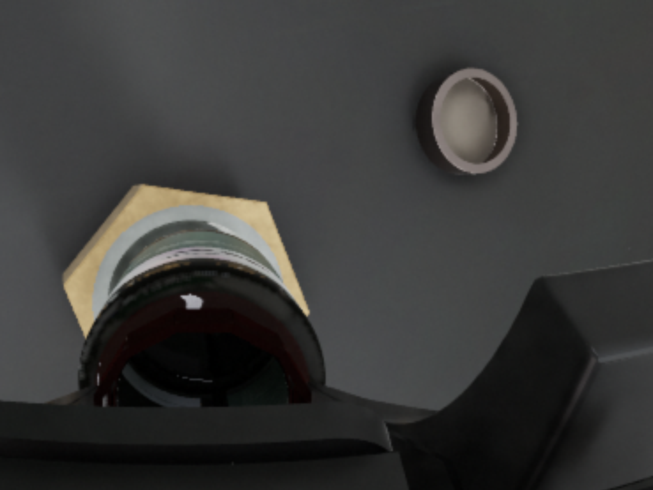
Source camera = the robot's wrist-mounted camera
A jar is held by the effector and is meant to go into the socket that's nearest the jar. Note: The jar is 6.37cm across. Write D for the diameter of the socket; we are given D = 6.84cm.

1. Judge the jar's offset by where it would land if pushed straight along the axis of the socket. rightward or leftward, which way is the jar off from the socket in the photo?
leftward
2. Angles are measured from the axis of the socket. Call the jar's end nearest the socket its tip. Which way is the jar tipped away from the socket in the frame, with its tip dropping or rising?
rising
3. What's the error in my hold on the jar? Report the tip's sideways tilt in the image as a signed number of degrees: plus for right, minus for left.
11°
